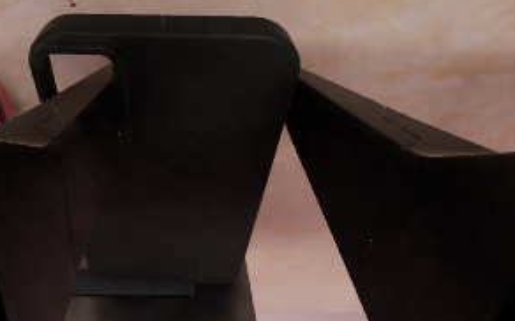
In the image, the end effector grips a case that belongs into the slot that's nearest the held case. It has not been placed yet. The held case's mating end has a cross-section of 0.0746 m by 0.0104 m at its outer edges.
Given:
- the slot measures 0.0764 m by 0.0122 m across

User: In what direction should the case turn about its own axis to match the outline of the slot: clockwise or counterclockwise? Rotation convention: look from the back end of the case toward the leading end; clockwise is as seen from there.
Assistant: counterclockwise
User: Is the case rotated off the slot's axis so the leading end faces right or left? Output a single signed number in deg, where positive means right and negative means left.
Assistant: -1
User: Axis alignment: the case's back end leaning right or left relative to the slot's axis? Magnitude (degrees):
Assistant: 1° right
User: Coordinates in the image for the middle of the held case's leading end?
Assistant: x=163, y=270
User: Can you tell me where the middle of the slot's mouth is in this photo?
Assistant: x=118, y=282
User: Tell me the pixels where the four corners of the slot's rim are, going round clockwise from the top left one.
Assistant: x=48, y=268, x=192, y=268, x=193, y=297, x=41, y=296
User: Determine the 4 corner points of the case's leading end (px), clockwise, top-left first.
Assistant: x=106, y=256, x=221, y=261, x=224, y=285, x=102, y=279
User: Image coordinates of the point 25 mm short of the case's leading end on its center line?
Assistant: x=163, y=247
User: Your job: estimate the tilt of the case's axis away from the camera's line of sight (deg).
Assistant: 21
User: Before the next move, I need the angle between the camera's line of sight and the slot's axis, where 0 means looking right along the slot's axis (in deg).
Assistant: 20
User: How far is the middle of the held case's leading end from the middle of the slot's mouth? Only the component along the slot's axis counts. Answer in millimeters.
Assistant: 5.0 mm
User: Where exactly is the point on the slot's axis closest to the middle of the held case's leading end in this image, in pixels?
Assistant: x=117, y=278
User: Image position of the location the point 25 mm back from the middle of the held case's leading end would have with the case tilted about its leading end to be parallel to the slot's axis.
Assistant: x=162, y=247
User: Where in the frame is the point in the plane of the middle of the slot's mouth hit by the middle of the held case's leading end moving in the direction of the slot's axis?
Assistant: x=163, y=274
